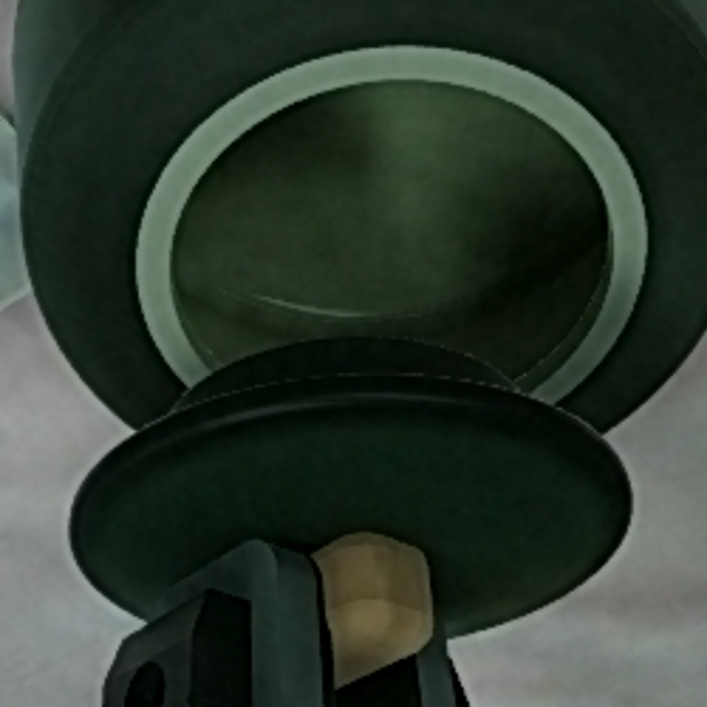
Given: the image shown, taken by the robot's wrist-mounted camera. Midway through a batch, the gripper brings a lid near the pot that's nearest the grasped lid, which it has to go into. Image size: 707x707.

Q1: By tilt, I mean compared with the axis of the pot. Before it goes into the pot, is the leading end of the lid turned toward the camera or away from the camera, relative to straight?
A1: toward
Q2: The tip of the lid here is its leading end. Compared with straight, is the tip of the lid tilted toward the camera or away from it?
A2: The tip is tilted 15° toward the camera.
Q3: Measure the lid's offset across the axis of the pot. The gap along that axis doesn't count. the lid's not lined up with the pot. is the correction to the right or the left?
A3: to the right
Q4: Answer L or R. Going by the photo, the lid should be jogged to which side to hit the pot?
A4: R
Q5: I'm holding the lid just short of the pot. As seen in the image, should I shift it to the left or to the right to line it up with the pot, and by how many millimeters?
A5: To the right, 7.2 mm
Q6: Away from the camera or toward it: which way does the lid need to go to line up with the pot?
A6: toward
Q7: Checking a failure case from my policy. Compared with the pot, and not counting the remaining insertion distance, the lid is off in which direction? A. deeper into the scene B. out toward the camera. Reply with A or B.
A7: A
